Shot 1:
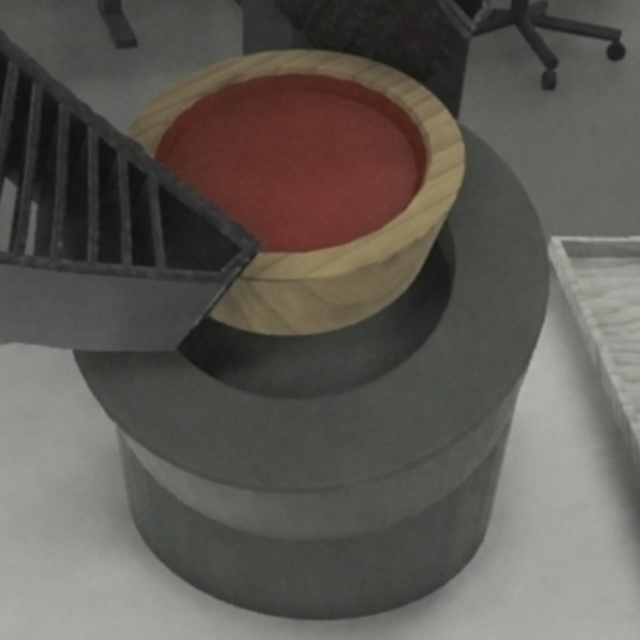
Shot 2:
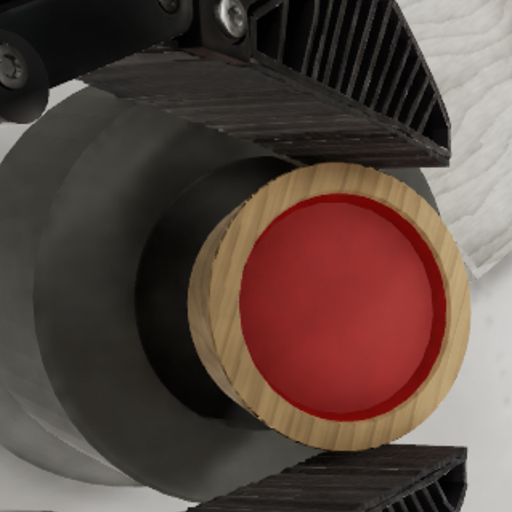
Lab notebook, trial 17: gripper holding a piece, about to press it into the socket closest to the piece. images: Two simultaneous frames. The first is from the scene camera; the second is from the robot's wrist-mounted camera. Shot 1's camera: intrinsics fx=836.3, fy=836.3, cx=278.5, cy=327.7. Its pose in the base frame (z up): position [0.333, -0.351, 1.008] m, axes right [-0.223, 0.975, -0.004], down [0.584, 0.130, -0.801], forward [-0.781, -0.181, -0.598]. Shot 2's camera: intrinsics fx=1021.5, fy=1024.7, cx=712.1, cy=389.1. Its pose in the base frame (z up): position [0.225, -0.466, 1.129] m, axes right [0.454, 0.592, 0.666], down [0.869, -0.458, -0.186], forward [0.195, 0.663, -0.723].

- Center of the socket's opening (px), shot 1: [300, 258]
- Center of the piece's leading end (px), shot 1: [293, 230]
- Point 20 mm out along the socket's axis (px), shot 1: [290, 187]
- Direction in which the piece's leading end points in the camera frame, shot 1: [0.05, 0.62, 0.79]
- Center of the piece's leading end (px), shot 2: [305, 308]
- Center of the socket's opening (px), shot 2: [277, 296]
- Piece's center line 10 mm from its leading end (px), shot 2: [333, 308]
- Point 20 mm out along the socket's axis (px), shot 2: [337, 312]
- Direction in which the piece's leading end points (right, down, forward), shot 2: [-0.77, -0.05, 0.64]
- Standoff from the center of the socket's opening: 9.6 mm
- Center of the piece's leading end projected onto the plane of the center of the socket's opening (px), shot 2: [278, 301]
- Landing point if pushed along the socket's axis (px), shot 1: [297, 262]
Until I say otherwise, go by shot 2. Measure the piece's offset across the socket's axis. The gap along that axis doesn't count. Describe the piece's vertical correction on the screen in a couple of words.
Move it up
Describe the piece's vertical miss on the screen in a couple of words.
Too far down
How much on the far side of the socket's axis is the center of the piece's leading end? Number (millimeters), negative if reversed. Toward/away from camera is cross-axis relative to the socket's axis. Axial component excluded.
0.4
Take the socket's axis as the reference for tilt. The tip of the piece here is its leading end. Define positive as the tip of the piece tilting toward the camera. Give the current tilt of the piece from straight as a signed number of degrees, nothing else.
-6
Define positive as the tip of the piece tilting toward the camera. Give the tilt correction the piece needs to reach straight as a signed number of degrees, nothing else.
6
